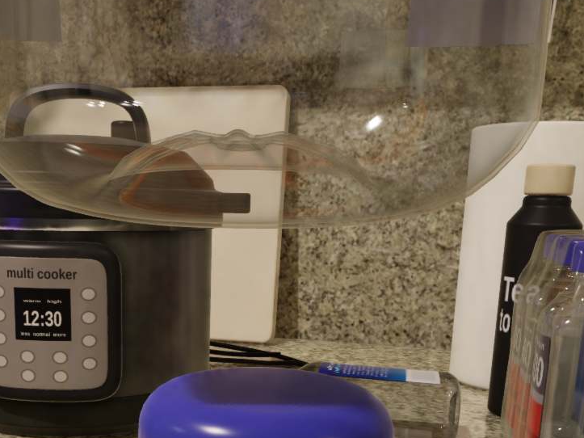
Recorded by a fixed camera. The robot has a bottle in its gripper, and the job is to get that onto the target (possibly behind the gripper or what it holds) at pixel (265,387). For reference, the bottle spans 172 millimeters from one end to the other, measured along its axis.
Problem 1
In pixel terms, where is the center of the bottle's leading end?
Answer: [239, 192]

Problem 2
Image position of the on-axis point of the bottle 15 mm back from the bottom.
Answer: [242, 69]

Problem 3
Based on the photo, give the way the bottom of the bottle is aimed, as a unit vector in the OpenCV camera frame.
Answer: [-0.01, 0.92, 0.39]

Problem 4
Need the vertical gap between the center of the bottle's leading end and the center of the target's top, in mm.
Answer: 23 mm

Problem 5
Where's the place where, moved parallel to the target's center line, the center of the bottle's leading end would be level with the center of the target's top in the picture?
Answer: [235, 363]

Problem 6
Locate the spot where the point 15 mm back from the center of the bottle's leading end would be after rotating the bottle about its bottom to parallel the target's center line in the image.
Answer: [243, 70]

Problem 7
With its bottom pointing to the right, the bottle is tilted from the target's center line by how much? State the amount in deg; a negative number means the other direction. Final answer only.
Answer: 0.1

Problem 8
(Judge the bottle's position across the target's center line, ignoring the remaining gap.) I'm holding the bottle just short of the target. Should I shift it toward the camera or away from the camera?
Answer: I should shift it toward the camera.

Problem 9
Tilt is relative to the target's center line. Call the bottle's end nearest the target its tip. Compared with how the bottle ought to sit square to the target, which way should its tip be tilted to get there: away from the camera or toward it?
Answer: Toward it

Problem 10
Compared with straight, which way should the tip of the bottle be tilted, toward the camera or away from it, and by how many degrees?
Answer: Toward the camera, 10.1°
